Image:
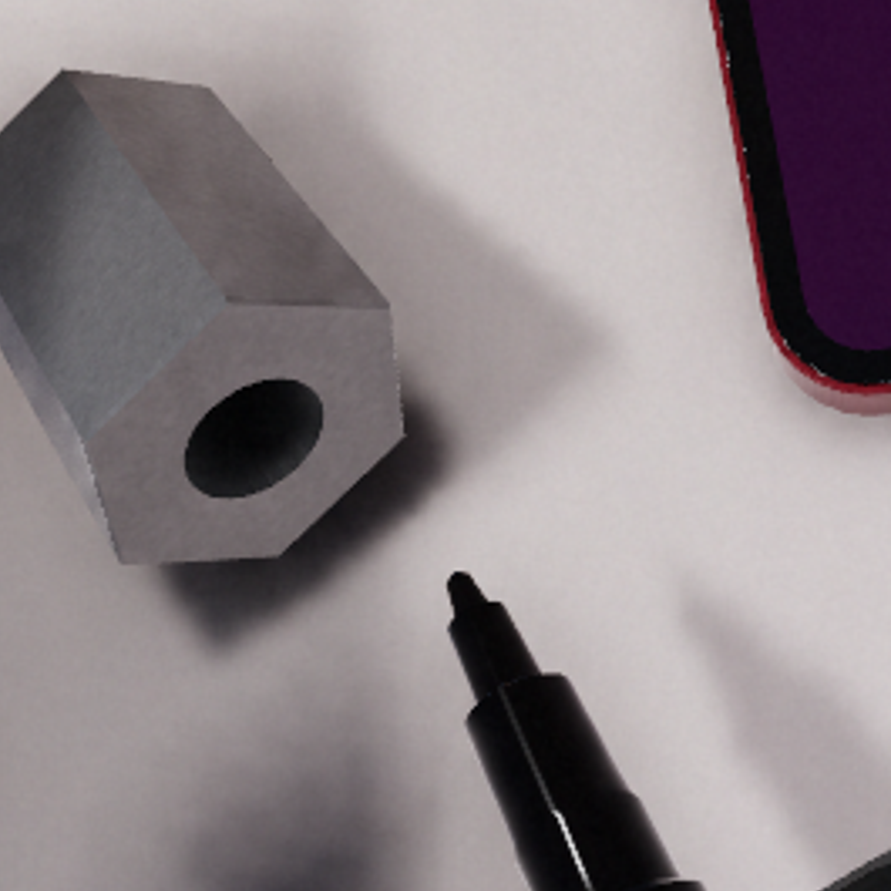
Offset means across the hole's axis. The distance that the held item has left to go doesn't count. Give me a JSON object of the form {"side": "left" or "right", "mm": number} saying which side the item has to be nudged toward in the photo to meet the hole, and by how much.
{"side": "left", "mm": 8}

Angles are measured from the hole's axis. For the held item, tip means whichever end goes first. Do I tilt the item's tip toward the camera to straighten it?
No.

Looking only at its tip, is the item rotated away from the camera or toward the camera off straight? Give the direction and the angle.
Toward the camera, 2°

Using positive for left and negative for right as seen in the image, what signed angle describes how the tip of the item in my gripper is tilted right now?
-11°

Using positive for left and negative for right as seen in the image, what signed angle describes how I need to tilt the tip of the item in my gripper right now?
11°

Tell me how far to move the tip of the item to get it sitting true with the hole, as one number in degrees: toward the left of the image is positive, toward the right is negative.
11°

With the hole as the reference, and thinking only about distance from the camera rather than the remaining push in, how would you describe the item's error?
Further from the camera than the target
